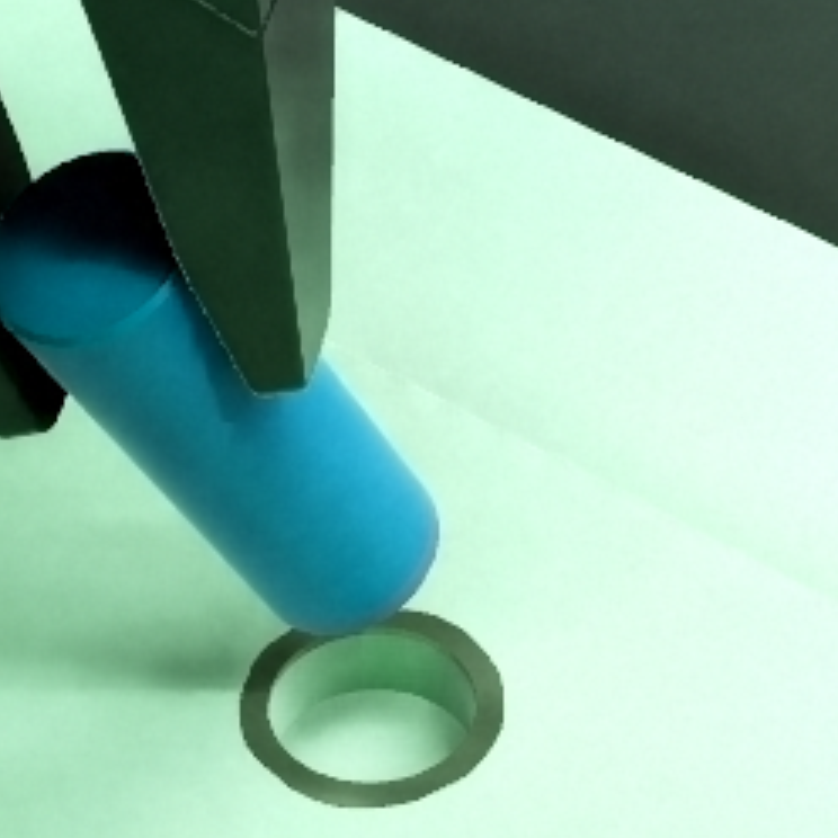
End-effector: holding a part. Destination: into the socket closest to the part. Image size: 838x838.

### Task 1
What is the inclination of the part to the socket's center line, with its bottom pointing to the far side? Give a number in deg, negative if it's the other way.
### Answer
15.8
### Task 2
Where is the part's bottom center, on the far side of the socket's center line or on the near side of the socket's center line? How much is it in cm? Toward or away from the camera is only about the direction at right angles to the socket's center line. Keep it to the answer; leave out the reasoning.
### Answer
0.60 cm to the far side
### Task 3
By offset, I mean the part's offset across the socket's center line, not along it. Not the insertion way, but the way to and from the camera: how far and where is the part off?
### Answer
6.0 mm too far from the camera
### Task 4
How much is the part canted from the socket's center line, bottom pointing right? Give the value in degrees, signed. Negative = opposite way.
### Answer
20.5
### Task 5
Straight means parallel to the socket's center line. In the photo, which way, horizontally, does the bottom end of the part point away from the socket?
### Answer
Right
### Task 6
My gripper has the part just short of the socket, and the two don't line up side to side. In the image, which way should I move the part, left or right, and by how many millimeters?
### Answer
Right, 1.6 mm
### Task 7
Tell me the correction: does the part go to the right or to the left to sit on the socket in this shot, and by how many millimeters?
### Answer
To the right, 1.6 millimeters
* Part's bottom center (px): (348, 548)
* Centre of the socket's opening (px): (373, 702)
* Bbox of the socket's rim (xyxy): [268, 627, 476, 782]
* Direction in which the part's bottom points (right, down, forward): [0.23, 0.45, 0.86]
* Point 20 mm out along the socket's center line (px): (369, 535)
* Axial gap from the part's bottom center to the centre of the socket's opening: 1.23 cm
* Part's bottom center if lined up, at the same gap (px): (370, 601)
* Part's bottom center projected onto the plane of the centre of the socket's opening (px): (351, 650)
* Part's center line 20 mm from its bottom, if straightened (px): (343, 371)
